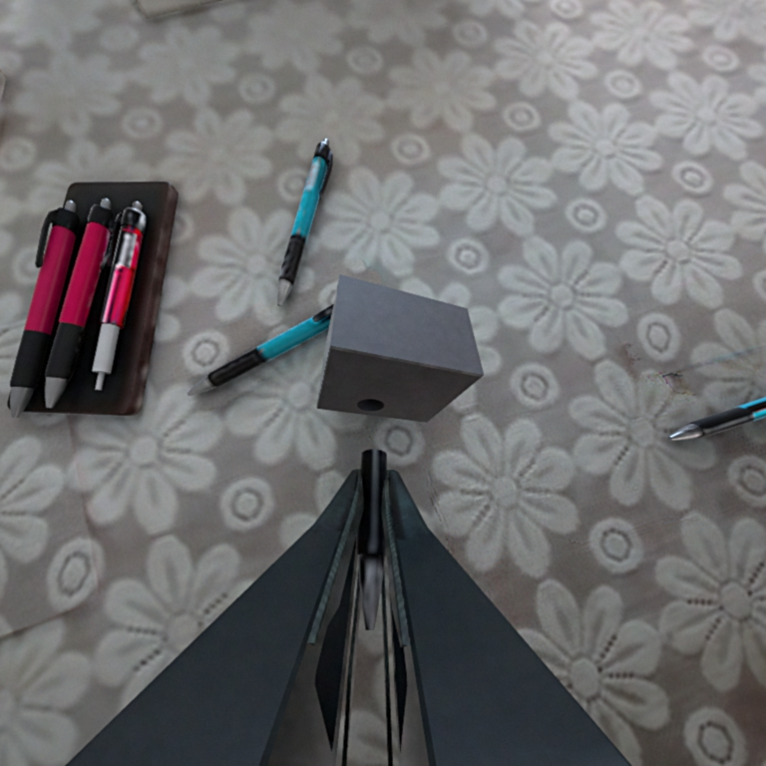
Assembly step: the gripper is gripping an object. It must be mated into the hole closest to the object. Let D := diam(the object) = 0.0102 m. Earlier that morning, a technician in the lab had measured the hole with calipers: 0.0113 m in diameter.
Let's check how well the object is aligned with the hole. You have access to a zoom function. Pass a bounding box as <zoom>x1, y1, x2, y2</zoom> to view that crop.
<zoom>260, 390, 460, 590</zoom>
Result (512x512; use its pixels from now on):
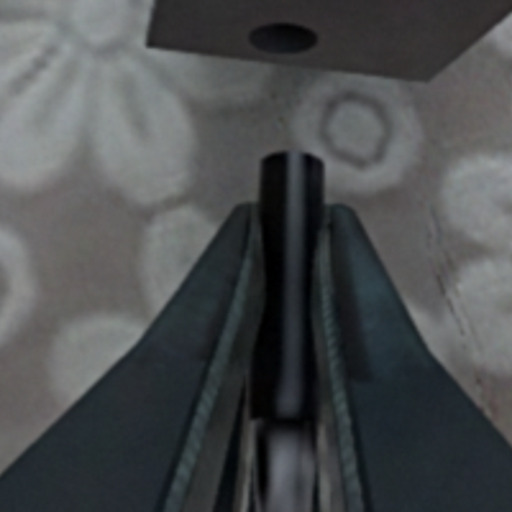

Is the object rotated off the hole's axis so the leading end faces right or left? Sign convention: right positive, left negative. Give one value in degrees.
1

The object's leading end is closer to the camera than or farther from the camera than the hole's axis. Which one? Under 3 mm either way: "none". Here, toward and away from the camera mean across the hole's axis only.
Farther

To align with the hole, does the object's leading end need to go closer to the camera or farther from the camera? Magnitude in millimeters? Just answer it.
6 mm closer

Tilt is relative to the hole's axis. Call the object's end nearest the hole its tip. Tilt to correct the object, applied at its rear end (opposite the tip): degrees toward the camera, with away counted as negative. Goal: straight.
-9°

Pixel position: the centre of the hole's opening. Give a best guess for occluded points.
(283, 39)

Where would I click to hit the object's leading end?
(291, 165)

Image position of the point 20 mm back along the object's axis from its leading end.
(288, 307)

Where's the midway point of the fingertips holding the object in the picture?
(287, 242)

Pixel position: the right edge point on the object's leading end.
(325, 166)

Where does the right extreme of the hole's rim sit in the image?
(318, 39)

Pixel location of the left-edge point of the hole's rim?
(247, 38)

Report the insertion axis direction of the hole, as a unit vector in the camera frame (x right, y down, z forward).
[0.00, -0.86, 0.52]

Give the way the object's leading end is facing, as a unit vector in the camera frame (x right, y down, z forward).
[0.00, -0.76, 0.64]

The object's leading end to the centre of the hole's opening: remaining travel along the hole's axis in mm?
19 mm

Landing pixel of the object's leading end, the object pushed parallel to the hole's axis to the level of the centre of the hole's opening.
(293, 53)
